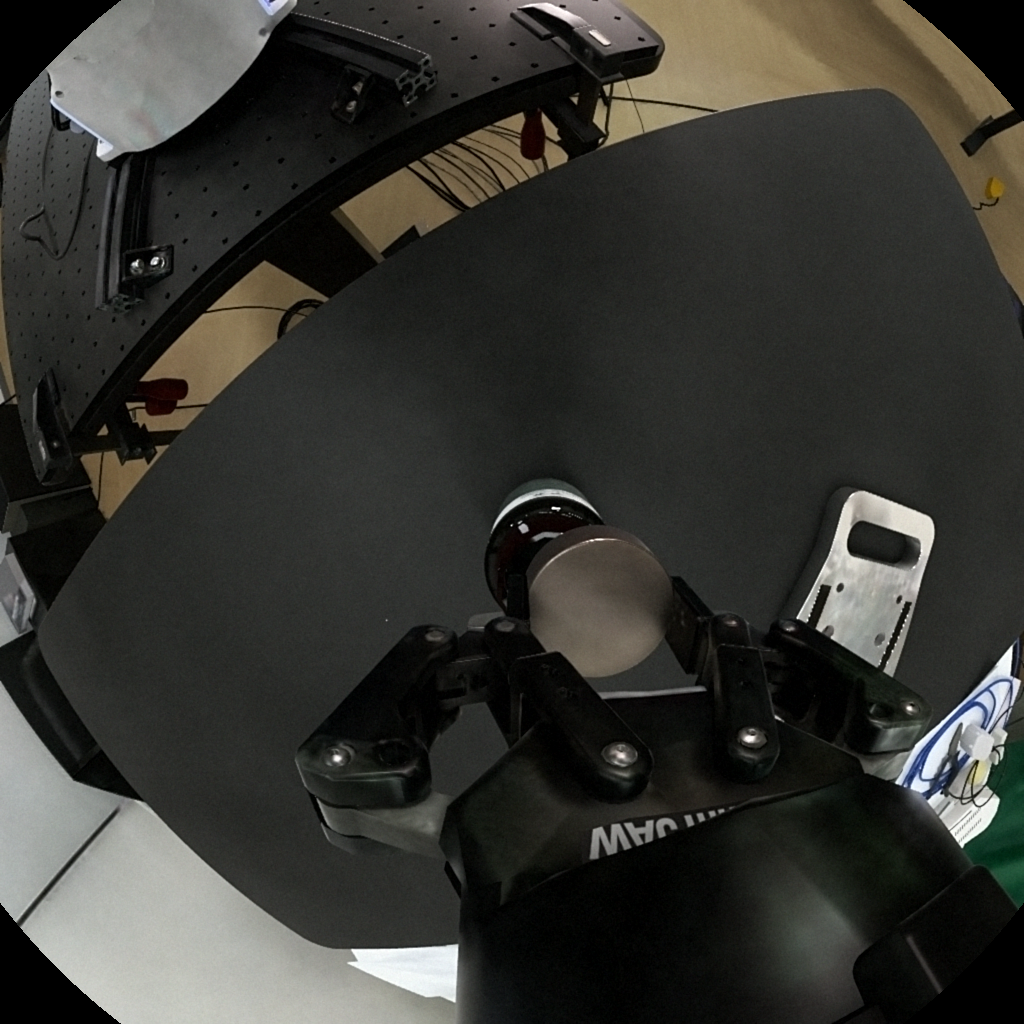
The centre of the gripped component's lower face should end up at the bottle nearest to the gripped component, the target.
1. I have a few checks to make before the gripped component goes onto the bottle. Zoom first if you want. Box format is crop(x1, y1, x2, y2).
crop(470, 470, 740, 740)
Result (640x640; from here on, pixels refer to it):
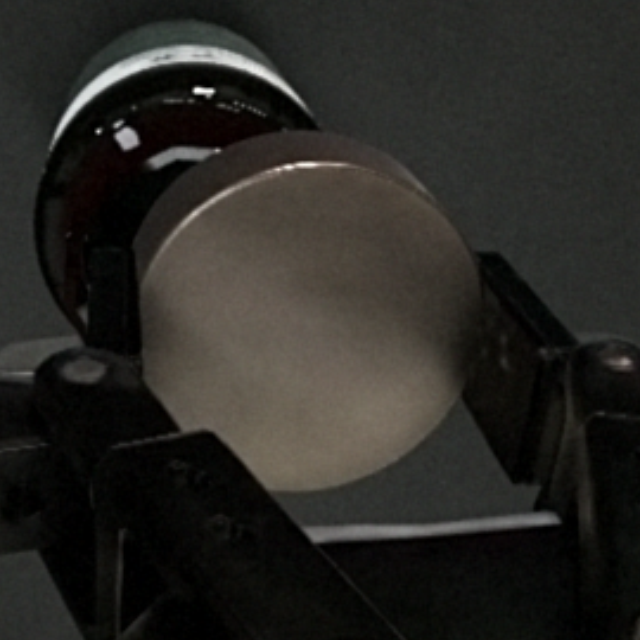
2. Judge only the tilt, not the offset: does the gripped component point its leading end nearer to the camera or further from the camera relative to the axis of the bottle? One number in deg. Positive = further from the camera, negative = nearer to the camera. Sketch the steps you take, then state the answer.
Leading end at (290, 292)
10 mm back along its center line: (301, 318)
If it were straight, that would be at (299, 316)
The difference has a component of 2.7 px further from the camera
At about 5.89 px/mm, that's 2.7 / 5.89 = 0.5 mm
Its back end leans asin(0.5 / 10) = 3° that way, so its leading end points nearer to the camera
So: -3
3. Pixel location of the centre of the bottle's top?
(201, 281)
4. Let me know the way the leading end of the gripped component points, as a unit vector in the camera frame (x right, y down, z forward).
[0.00, -0.23, 0.97]
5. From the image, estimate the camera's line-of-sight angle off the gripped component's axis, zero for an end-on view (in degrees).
26°
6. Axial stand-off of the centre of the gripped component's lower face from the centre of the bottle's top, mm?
11.1 mm
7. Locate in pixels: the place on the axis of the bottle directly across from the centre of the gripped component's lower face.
(205, 306)
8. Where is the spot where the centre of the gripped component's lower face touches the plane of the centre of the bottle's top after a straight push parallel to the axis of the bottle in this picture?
(281, 268)
